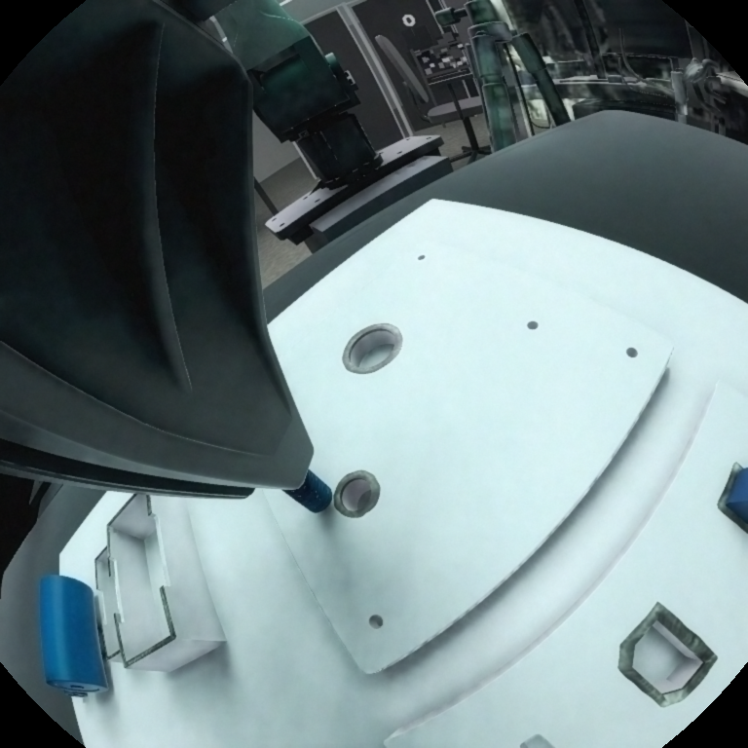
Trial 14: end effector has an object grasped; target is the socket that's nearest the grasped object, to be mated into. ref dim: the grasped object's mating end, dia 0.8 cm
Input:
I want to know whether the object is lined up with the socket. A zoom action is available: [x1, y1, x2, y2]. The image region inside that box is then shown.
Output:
[250, 390, 410, 550]
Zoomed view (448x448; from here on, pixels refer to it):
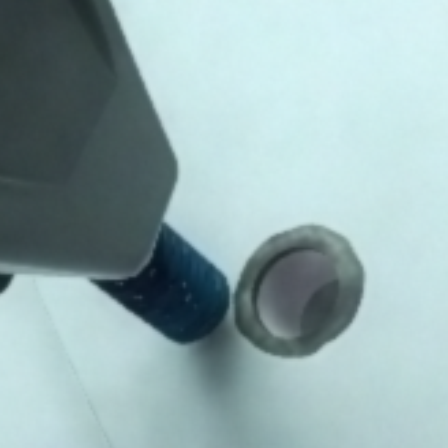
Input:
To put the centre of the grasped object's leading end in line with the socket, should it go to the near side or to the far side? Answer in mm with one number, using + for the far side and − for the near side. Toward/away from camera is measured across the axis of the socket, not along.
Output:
-6.5
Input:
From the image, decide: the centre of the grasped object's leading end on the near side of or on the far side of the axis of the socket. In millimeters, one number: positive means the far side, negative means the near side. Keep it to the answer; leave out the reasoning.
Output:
6.5
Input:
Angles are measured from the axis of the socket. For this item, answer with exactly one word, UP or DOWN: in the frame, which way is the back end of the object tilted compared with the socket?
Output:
UP
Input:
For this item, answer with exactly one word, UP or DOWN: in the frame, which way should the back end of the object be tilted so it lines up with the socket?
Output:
DOWN
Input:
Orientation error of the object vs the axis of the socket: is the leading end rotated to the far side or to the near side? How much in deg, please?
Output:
5° to the near side
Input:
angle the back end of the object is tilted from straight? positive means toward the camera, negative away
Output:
-5°
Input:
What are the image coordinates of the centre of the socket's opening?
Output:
(294, 291)
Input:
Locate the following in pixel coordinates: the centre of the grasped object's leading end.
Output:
(196, 306)
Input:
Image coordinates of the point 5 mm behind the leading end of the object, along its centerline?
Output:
(165, 282)
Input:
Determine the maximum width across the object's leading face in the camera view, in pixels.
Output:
86
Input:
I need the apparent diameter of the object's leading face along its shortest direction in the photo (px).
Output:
65
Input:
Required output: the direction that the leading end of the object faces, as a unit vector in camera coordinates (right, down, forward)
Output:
[0.41, 0.68, 0.60]
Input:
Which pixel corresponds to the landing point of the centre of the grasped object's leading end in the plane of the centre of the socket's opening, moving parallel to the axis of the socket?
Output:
(213, 315)
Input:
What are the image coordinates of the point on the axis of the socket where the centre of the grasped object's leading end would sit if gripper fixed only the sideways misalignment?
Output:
(278, 281)
